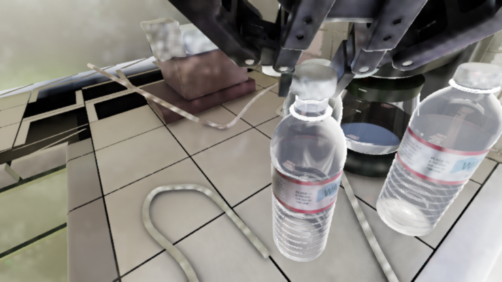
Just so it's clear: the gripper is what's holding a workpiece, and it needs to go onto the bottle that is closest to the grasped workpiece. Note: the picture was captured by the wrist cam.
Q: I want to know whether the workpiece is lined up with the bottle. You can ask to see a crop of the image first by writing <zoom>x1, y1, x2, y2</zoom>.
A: <zoom>260, 30, 360, 130</zoom>
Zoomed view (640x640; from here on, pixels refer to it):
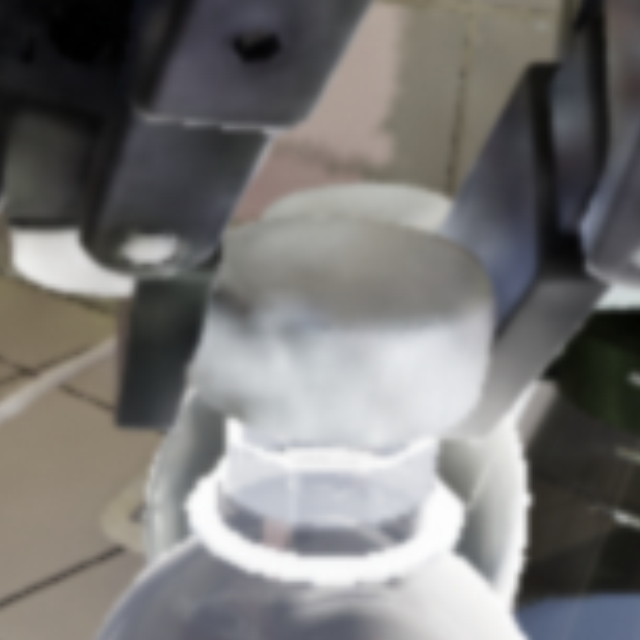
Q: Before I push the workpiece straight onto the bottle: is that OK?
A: Not yet. Tilt the workpiece's top 5 deg left and 4 deg away from the camera, pivoting on its lower end. Shift the workpiece 0.7 mm right and 13.3 mm away from the camera. Then slide it straight on.
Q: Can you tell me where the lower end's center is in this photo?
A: [327, 373]
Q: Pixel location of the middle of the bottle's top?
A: [329, 423]
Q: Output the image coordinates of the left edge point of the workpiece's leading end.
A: [181, 357]
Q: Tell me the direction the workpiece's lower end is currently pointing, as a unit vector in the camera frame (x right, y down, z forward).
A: [0.01, 0.75, 0.67]
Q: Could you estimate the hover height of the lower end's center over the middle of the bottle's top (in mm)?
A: 11.8 mm
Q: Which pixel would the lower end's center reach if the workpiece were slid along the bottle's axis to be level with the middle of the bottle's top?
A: [318, 476]
